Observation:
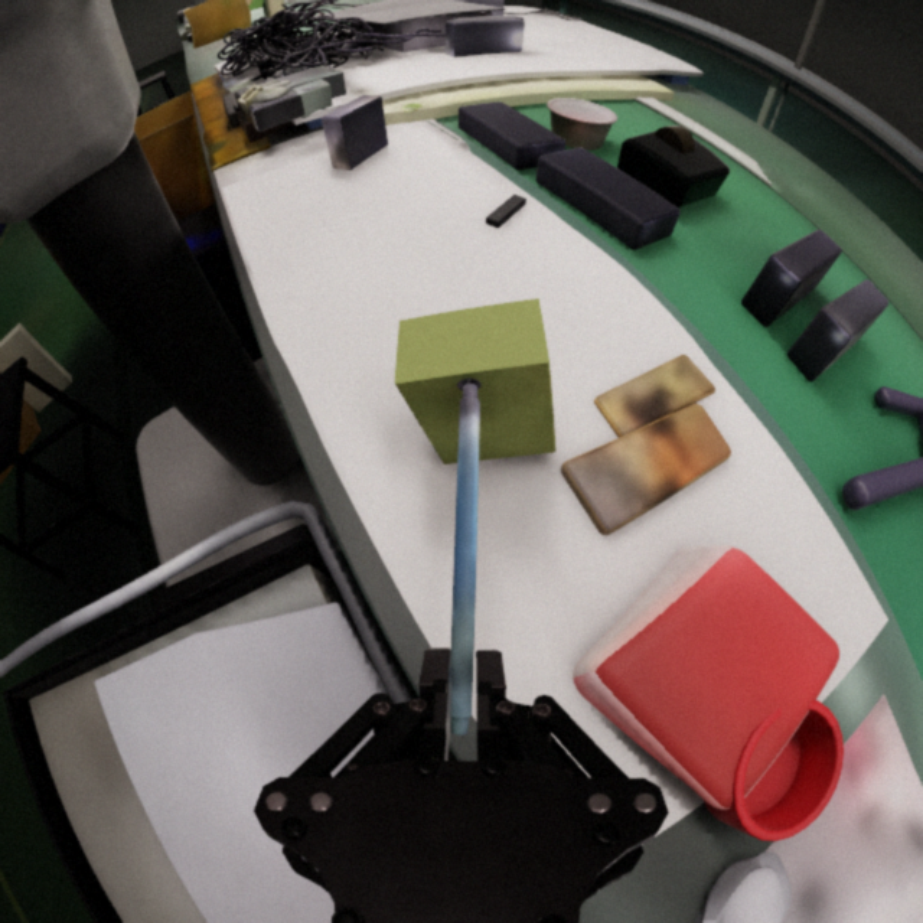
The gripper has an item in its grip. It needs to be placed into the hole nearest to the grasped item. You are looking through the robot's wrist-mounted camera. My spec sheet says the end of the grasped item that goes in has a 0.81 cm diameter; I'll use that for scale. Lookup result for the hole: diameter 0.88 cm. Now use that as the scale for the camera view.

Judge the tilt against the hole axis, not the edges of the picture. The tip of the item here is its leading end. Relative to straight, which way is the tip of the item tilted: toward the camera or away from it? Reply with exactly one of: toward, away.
toward
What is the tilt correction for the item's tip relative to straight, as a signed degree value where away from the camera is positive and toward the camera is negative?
+5°
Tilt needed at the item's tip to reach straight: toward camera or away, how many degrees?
Away, 5°
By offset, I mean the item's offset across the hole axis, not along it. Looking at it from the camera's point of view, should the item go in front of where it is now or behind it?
behind
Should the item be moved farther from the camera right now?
Yes
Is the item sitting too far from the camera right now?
No
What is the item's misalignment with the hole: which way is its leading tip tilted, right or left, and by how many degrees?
Right, 3 degrees
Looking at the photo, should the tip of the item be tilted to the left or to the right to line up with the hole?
To the left.
